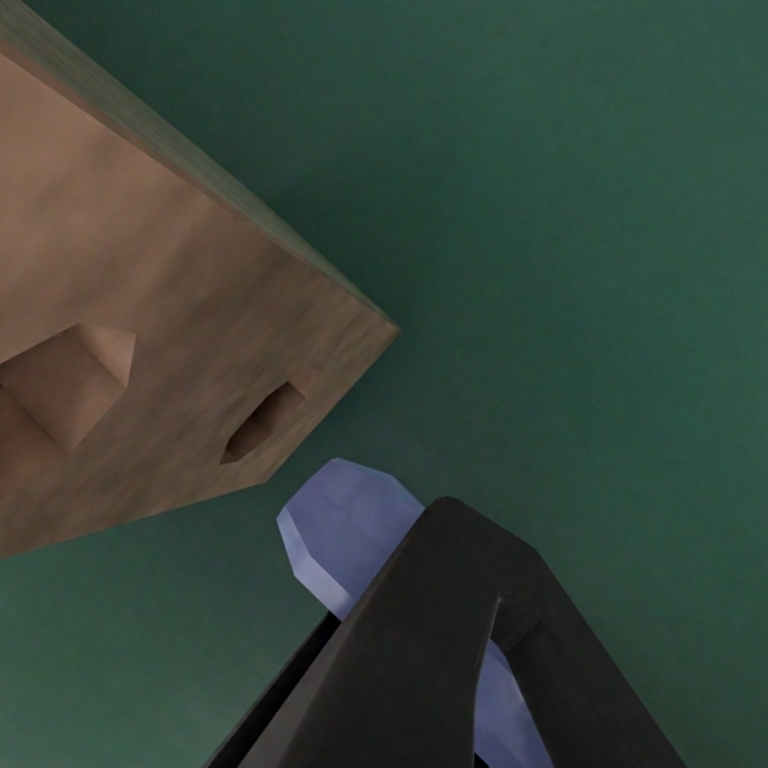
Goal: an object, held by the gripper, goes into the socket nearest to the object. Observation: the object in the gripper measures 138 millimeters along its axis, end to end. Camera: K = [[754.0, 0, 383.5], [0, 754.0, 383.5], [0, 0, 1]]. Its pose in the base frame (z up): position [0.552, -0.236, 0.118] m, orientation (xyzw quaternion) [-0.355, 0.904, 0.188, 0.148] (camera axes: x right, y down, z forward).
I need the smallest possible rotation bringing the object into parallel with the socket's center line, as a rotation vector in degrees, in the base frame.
[0, 1, 1]

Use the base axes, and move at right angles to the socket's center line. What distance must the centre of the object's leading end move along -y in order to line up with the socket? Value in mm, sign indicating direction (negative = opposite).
-4.1

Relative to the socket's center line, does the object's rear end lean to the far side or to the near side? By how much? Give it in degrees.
far side, 1.2 degrees

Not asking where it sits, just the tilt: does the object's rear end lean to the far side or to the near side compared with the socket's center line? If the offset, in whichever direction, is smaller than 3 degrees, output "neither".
neither

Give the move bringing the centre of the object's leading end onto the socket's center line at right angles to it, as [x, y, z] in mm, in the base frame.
[-0.1, 4.1, -11.1]

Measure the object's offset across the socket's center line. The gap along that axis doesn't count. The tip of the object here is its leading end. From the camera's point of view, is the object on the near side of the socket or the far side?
The near side.

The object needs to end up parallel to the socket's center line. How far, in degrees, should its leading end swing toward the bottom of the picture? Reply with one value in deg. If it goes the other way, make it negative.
0.1

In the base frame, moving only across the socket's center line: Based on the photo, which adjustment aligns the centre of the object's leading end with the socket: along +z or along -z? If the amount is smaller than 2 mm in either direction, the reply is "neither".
-z

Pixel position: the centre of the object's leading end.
(307, 487)

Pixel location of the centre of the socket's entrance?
(270, 416)

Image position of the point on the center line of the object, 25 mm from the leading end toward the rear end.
(466, 643)

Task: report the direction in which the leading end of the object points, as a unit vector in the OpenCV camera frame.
[-0.72, -0.68, 0.13]

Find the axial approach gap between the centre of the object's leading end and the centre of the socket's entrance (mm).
11.7 mm
